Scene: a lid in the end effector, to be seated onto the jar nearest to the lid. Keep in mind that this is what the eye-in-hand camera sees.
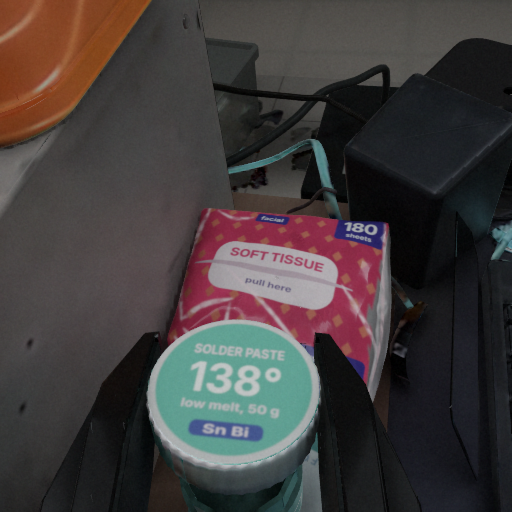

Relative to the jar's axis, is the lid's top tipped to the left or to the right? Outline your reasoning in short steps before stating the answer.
Bottom at [235, 414]
10 mm back along its center line: [234, 388]
If it were straight, that would be at [230, 394]
The difference has a component of 5.8 px to the right
At about 4.63 px/mm, that's 5.8 / 4.63 = 1.3 mm
Its top leans asin(1.3 / 10) = 7° that way, so its bottom points to the left
So: right

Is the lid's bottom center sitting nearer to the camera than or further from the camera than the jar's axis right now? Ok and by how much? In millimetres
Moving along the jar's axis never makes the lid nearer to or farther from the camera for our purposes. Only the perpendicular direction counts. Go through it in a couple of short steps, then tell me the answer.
Bottom at [235, 414], jar at [236, 456]
Gap along the axis ≈ 27.1 mm
Pushed straight on, it lands at [248, 457]
Its miss has a component of 5.0 px nearer to the camera
Scale that way ≈ 3.66 px/mm
Offset = 5.0 / 3.66 = 1.4 mm
So: nearer, 1.4 mm

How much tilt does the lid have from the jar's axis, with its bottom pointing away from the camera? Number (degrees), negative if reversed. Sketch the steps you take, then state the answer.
If it were straight, the lid would be seen about 26° from end-on
It's seen about 32° from end-on
Its top leans 32 - 26 = 6° further from the camera, so its bottom points nearer to the camera
So: -6
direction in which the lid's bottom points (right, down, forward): [0.01, 0.75, 0.66]
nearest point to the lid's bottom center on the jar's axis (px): [222, 413]
